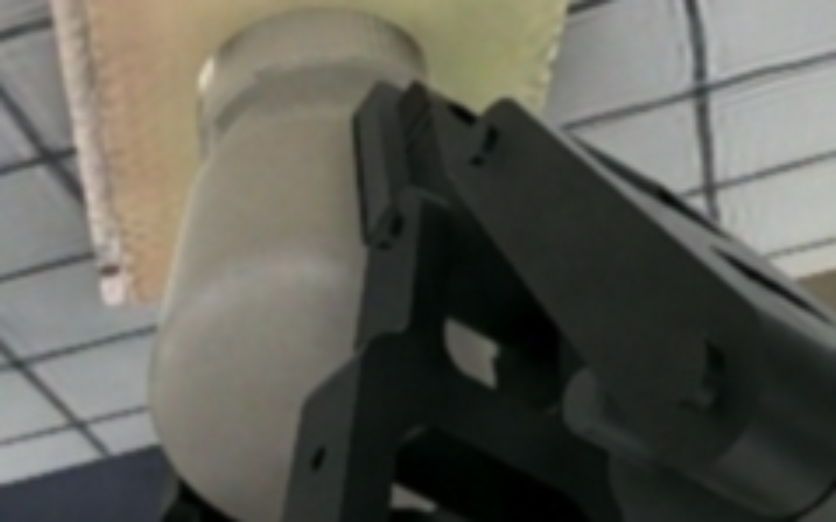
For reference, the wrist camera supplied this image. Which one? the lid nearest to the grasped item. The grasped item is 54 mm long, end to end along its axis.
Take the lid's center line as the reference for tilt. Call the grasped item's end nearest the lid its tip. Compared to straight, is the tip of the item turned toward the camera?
No
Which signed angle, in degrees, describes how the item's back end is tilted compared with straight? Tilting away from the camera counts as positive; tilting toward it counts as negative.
-22°
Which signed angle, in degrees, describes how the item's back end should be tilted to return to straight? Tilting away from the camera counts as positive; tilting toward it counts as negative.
+22°
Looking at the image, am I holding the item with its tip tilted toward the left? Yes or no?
No
